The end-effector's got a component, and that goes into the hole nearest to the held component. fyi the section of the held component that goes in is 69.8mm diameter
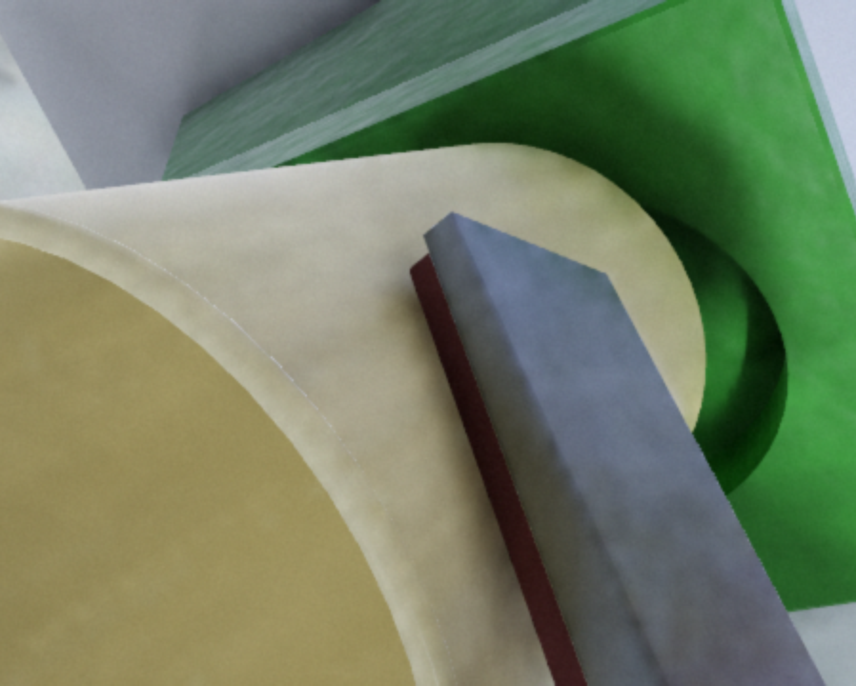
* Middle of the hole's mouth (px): (576, 377)
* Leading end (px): (502, 346)
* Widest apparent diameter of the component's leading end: 408 px
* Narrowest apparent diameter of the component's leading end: 360 px
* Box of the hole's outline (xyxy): [386, 193, 786, 532]
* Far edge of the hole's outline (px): (525, 518)
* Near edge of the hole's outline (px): (640, 203)
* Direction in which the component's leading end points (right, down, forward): [0.45, -0.27, 0.85]
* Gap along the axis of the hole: 11 mm
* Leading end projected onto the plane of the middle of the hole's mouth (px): (514, 315)
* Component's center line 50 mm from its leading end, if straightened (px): (422, 544)
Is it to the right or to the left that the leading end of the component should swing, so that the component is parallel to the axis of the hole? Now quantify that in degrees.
Left, 14 deg
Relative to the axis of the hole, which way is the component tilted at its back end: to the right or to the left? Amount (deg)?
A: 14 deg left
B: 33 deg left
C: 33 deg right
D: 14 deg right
A
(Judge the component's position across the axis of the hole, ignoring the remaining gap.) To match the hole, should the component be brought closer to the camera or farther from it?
Farther
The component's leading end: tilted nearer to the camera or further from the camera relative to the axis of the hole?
Further
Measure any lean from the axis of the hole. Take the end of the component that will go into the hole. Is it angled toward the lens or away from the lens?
Away from the lens
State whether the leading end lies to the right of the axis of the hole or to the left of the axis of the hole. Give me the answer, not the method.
Left
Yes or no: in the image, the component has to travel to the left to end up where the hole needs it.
No
